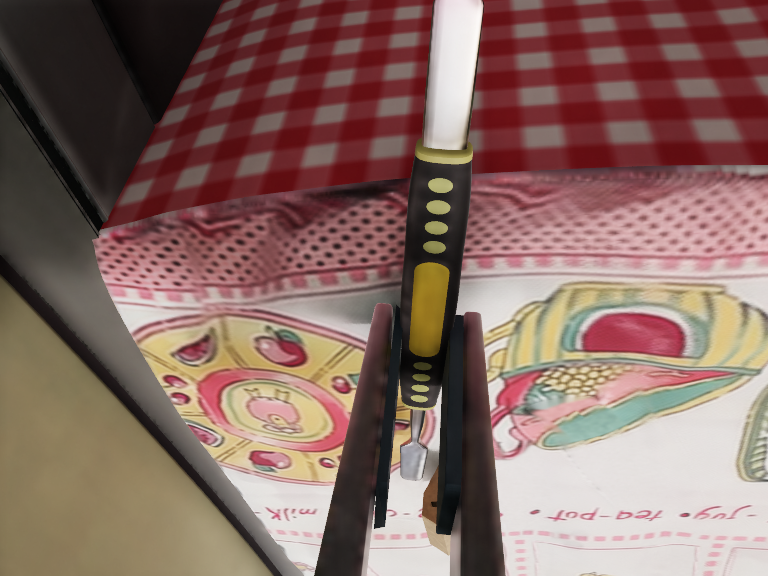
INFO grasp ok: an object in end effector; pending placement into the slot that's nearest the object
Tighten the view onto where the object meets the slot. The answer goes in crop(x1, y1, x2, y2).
crop(350, 400, 490, 540)
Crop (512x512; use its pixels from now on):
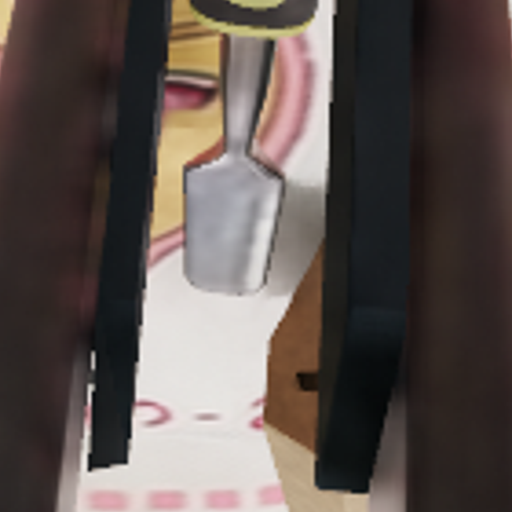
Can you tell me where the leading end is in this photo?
(223, 293)
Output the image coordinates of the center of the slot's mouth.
(339, 382)
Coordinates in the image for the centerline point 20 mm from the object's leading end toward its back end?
(234, 179)
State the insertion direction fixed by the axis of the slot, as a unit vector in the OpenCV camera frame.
[0.17, 0.69, 0.71]
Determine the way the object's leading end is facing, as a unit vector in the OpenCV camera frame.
[-0.02, 0.68, 0.73]
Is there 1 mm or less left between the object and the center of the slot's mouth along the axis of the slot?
No
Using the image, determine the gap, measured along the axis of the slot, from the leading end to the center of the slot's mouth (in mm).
12
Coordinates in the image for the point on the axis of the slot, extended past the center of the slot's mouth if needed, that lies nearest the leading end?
(324, 322)
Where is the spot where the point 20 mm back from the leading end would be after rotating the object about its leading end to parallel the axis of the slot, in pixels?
(188, 176)
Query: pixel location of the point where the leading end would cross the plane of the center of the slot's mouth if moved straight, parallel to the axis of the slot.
(241, 353)
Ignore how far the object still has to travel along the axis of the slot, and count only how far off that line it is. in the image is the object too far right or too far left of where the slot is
too far left
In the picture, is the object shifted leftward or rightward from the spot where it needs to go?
It's shifted leftward.
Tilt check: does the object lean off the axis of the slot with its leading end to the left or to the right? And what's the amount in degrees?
10 deg left
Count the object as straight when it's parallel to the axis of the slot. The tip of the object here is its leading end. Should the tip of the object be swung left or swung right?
It should be swung right.
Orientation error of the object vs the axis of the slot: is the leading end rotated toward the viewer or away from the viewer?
Away
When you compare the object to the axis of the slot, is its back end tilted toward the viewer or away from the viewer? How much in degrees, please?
3 deg toward
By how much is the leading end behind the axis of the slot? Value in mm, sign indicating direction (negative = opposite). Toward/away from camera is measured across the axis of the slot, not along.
+5
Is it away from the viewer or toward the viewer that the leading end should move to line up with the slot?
Toward
